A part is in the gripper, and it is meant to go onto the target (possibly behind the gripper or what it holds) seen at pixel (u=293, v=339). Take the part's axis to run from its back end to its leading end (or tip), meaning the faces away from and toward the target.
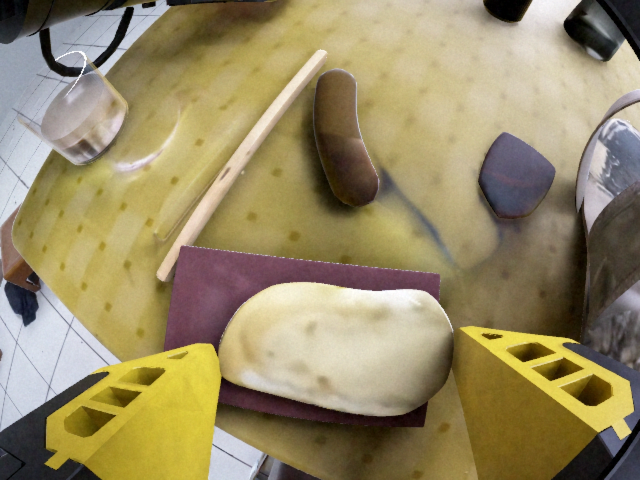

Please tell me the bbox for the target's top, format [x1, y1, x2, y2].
[158, 242, 442, 429]

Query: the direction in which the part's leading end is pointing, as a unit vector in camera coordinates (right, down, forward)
[0.03, 0.13, 0.99]

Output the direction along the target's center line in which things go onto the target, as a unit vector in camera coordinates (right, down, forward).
[0.05, 0.27, 0.96]

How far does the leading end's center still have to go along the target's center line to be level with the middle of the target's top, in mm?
Can't tell exactly when looking along the axis: about 0 to 9 mm. A look from the side would settle it.

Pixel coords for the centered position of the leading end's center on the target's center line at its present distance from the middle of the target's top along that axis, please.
(291, 340)

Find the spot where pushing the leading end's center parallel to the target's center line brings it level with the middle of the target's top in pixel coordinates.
(335, 348)

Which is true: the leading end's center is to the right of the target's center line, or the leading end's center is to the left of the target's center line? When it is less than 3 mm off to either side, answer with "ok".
Right

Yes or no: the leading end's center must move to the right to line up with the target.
No

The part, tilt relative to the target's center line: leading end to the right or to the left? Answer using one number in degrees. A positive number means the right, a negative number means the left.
-1

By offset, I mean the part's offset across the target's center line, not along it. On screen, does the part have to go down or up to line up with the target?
Up

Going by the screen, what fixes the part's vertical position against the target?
Bring it higher

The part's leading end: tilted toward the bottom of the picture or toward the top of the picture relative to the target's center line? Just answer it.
Up

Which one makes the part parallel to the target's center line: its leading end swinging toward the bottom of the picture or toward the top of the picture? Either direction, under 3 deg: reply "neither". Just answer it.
Down

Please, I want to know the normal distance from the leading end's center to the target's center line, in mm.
15
